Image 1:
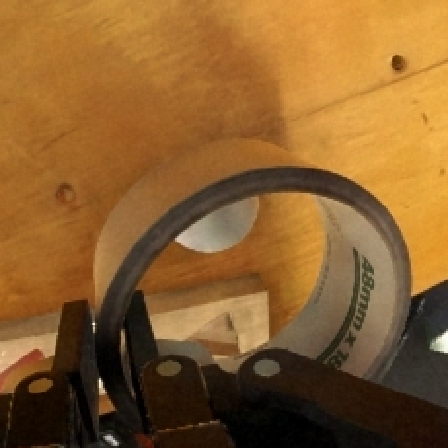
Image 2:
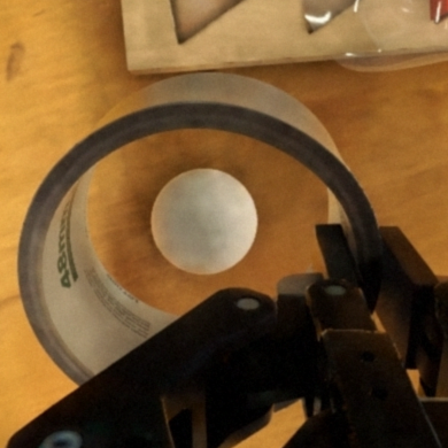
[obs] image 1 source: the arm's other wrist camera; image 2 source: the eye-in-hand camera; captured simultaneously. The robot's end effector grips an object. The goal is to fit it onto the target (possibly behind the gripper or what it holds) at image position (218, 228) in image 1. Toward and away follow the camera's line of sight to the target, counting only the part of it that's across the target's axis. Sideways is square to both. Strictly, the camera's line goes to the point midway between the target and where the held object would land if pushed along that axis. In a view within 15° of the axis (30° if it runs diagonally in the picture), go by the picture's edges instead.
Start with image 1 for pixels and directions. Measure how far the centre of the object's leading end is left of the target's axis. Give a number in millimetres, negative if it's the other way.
2.5
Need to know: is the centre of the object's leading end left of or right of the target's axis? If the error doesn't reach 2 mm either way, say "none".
left
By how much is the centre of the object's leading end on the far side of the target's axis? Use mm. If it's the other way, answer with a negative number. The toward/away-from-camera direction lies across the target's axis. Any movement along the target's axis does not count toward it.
7.1
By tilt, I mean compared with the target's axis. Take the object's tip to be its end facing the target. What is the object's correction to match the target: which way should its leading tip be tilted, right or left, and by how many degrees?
Right, 7 degrees
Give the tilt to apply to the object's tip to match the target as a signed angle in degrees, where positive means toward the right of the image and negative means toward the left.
+7°
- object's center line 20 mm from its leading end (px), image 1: [242, 292]
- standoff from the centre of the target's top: 13.9 mm
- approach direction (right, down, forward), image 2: [-0.05, -0.11, 0.99]
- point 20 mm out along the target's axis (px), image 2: [204, 237]
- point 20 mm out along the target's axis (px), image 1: [231, 261]
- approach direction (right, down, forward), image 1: [-0.10, -0.52, 0.85]
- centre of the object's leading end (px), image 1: [225, 267]
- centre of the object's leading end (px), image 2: [205, 211]
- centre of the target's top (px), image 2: [204, 228]
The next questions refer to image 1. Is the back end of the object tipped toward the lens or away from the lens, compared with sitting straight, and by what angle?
Toward the lens, 13°
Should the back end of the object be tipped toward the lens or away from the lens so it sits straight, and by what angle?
Away from the lens, 13°
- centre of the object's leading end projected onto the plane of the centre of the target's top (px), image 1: [217, 245]
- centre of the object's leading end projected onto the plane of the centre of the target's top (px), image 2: [205, 207]
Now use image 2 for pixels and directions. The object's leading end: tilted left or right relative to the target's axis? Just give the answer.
right
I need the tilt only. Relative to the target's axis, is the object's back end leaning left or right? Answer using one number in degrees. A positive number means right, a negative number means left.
-3
